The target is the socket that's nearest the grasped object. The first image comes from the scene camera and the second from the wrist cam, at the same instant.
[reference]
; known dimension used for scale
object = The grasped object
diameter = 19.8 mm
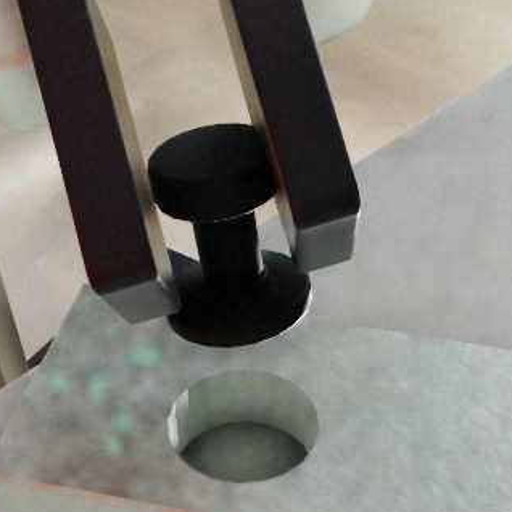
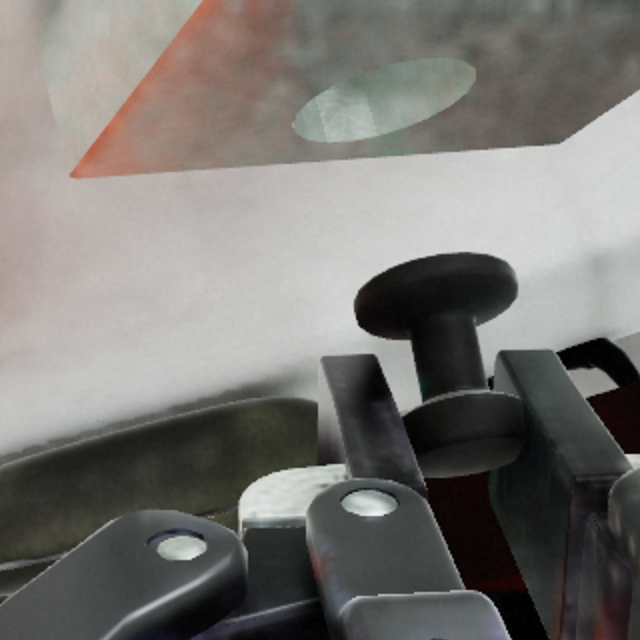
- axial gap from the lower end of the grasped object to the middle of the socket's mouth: 24.1 mm
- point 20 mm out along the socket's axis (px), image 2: (427, 252)
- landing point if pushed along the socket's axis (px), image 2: (381, 104)
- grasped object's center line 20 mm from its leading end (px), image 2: (464, 441)
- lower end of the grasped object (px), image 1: (239, 306)
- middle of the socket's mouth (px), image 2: (384, 102)
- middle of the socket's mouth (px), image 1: (243, 423)
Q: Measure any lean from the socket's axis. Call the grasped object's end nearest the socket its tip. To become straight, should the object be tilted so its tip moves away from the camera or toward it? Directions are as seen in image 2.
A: It should be tilted so its tip moves toward the camera.
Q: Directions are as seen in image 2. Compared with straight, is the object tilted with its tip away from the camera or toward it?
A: It's tilted with its tip away from the camera.
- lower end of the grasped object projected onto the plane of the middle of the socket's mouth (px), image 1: (241, 425)
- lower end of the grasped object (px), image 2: (433, 285)
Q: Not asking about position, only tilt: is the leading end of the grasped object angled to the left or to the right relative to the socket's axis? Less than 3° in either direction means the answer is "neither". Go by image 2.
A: right
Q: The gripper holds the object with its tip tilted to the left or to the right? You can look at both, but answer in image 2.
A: The tip is tilted to the right.
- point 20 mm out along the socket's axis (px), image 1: (241, 327)
